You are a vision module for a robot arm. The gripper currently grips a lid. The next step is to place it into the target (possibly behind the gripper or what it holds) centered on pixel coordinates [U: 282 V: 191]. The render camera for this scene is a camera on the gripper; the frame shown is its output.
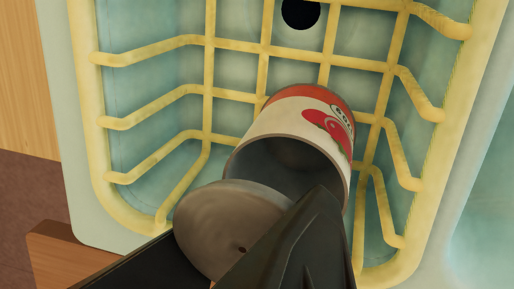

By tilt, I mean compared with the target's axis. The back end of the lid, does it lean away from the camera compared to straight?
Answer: Yes
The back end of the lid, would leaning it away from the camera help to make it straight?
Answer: No
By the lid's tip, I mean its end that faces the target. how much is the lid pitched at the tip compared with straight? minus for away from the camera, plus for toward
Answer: +9°
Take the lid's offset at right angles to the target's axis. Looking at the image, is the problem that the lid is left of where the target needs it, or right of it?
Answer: It's left of it.
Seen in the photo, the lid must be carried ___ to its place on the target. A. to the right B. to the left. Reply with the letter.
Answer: A
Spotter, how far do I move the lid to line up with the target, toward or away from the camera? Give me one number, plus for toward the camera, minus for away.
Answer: +4 mm
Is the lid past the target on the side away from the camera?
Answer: Yes
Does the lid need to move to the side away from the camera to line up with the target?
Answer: No
